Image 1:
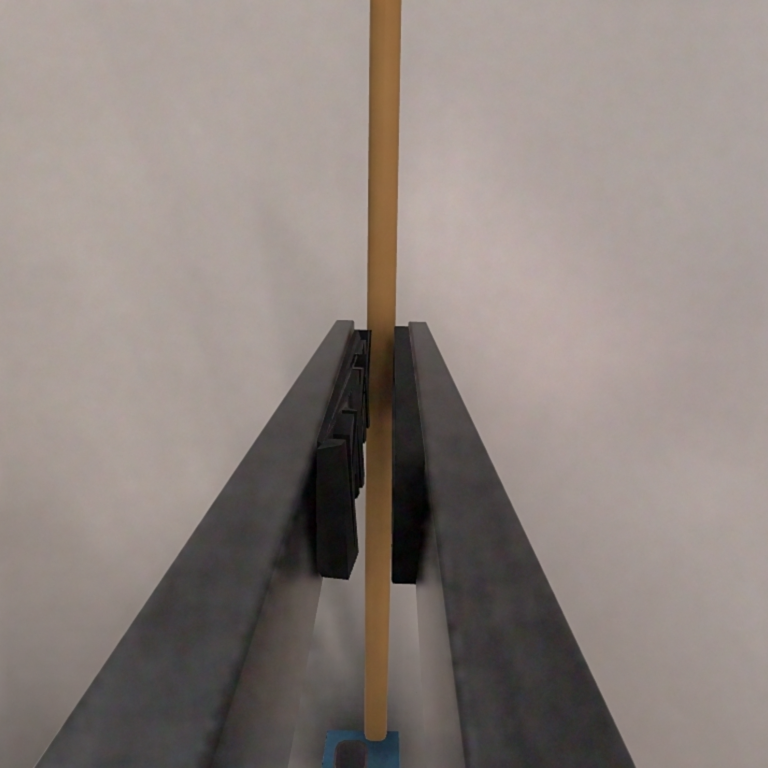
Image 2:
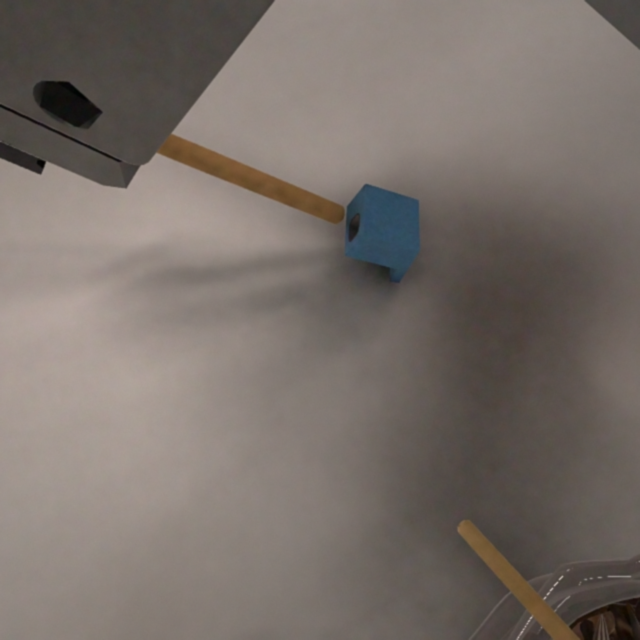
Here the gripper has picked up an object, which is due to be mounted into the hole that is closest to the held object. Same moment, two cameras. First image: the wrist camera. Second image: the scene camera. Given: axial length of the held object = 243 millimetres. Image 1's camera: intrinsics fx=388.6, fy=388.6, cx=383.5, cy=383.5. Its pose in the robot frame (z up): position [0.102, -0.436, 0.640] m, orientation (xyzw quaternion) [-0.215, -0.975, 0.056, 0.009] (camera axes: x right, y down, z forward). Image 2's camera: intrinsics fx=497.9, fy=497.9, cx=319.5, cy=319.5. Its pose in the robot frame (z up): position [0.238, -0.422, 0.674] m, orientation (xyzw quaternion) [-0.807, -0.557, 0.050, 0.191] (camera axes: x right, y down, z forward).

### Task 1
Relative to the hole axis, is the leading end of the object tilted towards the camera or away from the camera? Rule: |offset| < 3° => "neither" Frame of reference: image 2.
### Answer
away

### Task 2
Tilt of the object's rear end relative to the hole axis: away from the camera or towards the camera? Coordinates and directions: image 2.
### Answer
towards

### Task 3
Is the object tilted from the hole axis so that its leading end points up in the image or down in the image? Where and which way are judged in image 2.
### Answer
down

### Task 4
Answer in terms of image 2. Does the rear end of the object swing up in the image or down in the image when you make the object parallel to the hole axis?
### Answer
down

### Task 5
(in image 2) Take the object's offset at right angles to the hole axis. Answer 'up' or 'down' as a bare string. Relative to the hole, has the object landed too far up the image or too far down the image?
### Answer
up

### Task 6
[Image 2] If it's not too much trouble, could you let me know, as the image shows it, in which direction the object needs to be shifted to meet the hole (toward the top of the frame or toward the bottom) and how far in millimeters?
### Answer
Toward the bottom of the frame, 2.9 mm

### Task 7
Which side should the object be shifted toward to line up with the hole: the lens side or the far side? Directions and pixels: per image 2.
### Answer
the lens side

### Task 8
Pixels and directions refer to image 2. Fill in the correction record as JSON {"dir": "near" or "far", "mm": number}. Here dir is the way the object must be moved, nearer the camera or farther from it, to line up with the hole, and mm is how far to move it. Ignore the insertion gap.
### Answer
{"dir": "near", "mm": 8.7}
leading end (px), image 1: (375, 730)
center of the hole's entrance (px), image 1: (350, 757)
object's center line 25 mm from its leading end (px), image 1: (376, 672)
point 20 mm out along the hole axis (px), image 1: (350, 700)
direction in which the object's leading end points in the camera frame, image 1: [-0.02, 0.96, 0.29]
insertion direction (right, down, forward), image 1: [-0.01, 0.99, 0.14]
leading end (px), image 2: (340, 216)
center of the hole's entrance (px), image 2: (354, 227)
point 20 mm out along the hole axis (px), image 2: (306, 214)
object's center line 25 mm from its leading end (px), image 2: (286, 193)
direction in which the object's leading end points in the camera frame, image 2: [0.85, 0.25, 0.46]
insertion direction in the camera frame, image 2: [0.93, 0.19, 0.33]
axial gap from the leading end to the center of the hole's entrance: 3.5 mm
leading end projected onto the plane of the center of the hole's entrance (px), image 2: (348, 218)
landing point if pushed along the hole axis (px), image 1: (375, 739)
